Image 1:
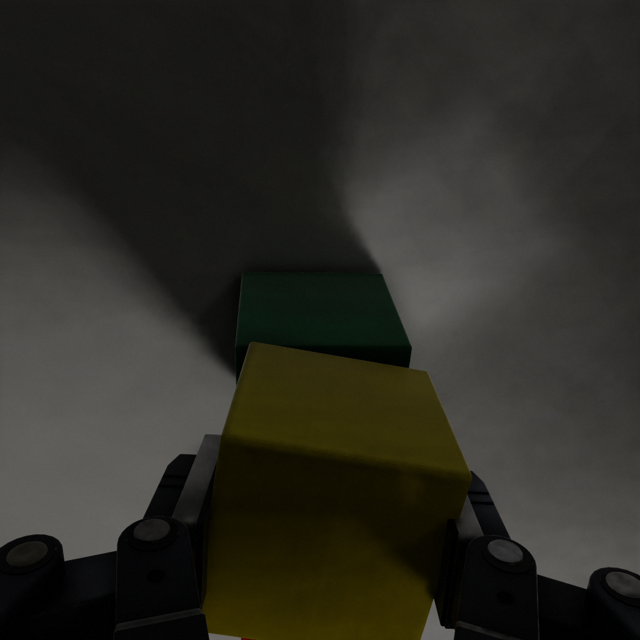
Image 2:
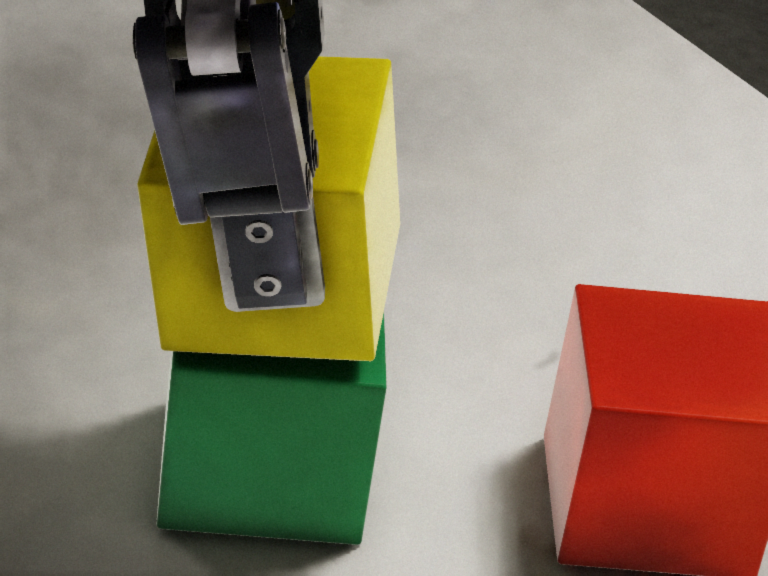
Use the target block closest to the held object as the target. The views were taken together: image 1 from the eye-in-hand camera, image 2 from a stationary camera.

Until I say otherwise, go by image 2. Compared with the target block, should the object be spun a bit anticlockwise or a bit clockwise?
anticlockwise
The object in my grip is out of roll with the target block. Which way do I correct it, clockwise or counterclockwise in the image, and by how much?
Counterclockwise, by 8°.
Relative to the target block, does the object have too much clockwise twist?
Yes.
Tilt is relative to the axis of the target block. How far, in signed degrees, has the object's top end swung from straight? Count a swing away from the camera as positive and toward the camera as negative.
-5°
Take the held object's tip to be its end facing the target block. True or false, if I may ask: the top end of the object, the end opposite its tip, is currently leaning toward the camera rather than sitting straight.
True
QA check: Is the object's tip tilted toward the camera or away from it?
The tip is tilted 5° away from the camera.
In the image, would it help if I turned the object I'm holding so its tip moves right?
No
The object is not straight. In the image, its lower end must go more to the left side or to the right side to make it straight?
left
